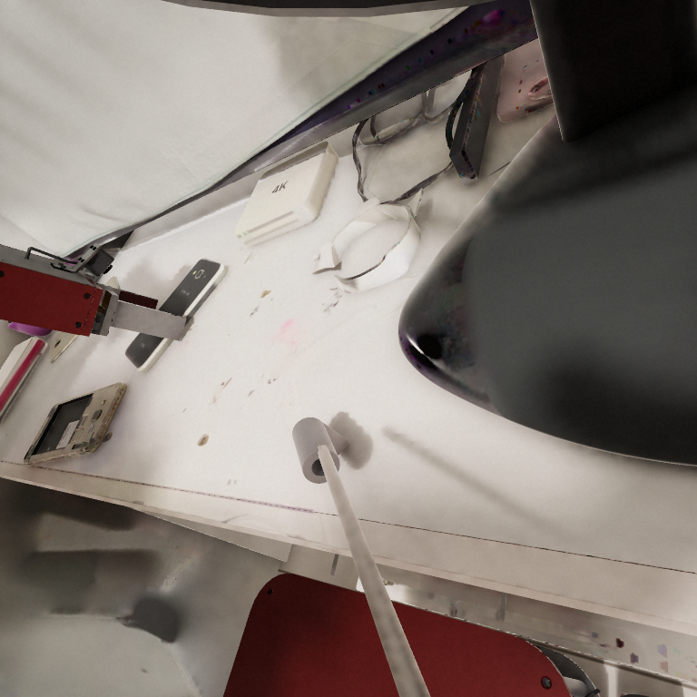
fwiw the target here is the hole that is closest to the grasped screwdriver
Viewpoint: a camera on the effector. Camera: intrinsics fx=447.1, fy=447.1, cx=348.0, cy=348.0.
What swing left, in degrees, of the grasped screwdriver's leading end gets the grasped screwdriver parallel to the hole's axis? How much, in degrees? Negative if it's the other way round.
1
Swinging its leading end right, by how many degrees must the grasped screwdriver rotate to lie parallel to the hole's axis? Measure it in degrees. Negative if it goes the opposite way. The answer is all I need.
-1
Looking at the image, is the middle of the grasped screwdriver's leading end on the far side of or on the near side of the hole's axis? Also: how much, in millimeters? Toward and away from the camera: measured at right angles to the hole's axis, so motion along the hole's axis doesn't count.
19 mm to the near side
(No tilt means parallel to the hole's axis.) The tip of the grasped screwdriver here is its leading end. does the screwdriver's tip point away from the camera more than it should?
yes
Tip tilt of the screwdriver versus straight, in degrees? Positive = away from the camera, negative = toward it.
+10°
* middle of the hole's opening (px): [321, 467]
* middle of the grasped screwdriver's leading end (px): [321, 446]
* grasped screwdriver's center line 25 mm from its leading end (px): [329, 468]
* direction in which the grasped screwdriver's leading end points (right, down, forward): [-0.19, -0.13, 0.97]
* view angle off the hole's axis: 34°
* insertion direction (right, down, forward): [-0.25, -0.29, 0.92]
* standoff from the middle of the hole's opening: 13 mm
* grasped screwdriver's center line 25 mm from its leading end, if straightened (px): [333, 478]
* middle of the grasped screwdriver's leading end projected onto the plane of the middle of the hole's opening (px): [315, 432]
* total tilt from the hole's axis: 10°
